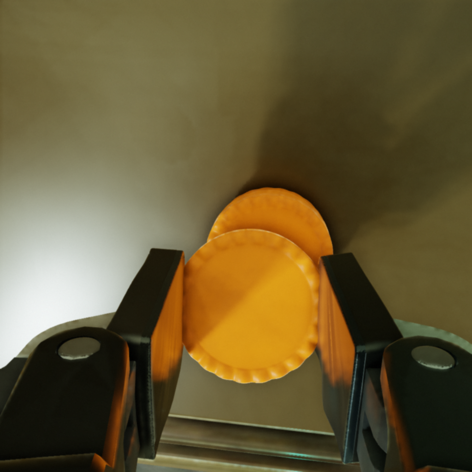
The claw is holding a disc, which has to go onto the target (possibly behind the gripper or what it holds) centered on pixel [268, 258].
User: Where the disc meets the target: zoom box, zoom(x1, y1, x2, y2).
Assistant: zoom(110, 120, 390, 400)
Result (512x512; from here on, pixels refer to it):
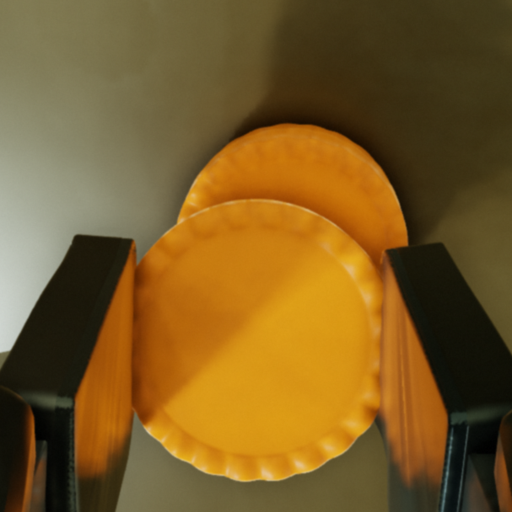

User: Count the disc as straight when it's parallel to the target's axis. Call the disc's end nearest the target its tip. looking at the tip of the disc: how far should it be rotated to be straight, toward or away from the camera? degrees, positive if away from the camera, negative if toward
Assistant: -15°

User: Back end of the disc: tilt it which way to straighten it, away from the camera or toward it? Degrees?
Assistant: Away from the camera, 15°

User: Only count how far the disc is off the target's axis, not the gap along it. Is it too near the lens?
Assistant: No

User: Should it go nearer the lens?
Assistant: Yes

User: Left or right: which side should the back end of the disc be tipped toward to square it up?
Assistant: Left

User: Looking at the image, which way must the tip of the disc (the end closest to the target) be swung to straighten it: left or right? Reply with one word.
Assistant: right
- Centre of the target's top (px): (289, 252)
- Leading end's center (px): (255, 331)
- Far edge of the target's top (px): (278, 357)
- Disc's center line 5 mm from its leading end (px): (255, 340)
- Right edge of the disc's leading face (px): (388, 345)
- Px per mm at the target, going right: 7.3
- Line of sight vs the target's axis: 21°
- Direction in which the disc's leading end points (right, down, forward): [0.02, -0.07, 1.00]
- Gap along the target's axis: 17.5 mm
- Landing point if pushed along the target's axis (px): (263, 276)
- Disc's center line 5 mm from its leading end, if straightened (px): (252, 350)
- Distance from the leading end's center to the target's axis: 5.1 mm
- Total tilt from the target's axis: 15°
